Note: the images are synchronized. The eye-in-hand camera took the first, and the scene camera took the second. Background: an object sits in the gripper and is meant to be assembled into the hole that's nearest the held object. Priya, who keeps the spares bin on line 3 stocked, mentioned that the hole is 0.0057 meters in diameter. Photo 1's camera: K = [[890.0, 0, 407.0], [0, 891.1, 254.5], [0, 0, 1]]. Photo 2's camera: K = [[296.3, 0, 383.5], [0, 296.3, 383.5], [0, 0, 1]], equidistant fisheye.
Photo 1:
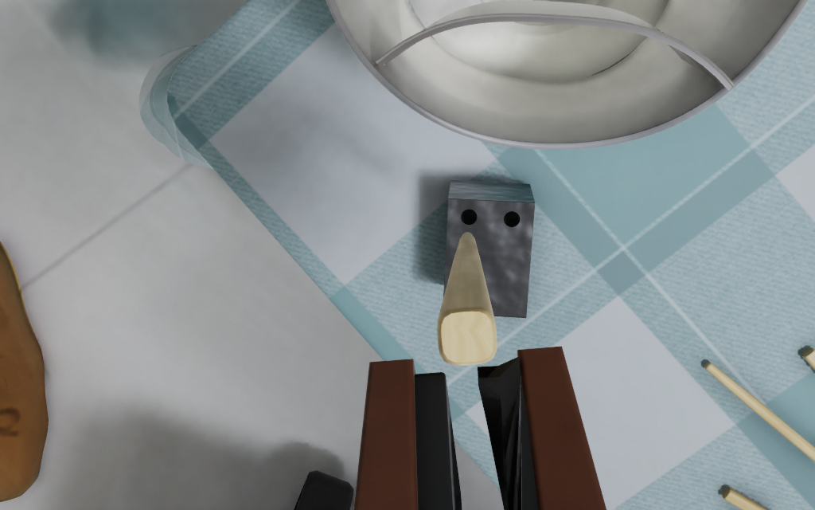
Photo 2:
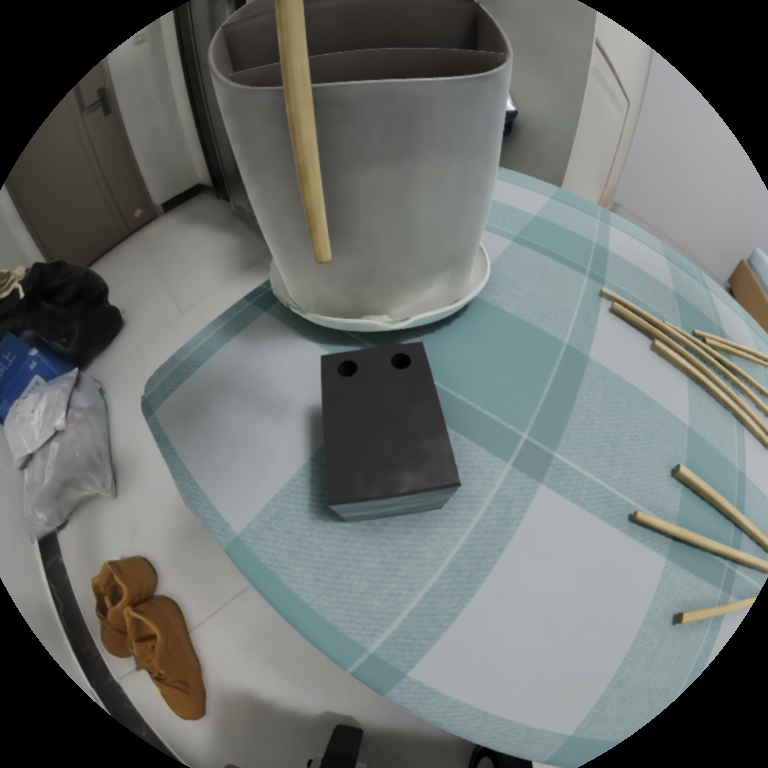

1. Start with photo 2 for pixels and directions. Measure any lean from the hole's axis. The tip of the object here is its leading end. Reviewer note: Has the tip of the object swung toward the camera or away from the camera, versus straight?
The tip has swung 12° toward the camera.
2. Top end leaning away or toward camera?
away
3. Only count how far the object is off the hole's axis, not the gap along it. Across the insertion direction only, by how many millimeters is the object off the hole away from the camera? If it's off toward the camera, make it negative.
+2 mm
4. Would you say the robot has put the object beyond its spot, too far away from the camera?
Yes
